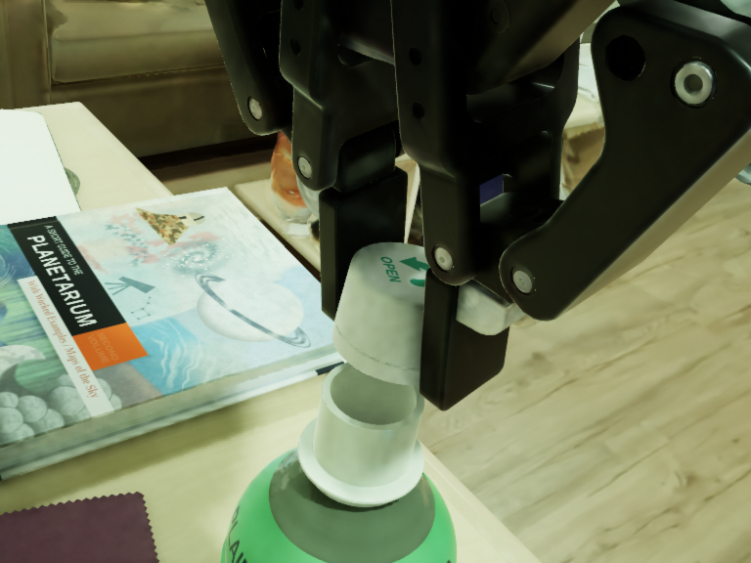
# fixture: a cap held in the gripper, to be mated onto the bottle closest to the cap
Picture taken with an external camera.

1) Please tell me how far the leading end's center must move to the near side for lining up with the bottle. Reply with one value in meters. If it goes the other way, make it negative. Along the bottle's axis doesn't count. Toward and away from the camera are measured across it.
0.005

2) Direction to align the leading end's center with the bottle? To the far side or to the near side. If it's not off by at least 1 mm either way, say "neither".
near side

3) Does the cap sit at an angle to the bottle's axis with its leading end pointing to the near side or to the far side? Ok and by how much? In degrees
6° to the near side

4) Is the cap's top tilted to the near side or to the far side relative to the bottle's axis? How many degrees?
6° to the far side

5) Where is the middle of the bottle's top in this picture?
[373, 393]

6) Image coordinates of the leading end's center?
[394, 346]

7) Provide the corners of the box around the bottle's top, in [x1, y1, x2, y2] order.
[322, 358, 425, 430]

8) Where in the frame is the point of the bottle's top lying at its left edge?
[322, 382]

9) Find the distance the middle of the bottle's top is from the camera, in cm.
19.8 cm

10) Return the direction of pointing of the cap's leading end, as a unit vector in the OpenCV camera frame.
[-0.22, 0.86, 0.47]

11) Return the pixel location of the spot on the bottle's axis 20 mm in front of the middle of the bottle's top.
[387, 327]

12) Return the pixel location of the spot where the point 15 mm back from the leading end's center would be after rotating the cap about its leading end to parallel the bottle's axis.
[405, 295]

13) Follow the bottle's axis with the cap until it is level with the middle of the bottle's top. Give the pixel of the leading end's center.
[387, 381]
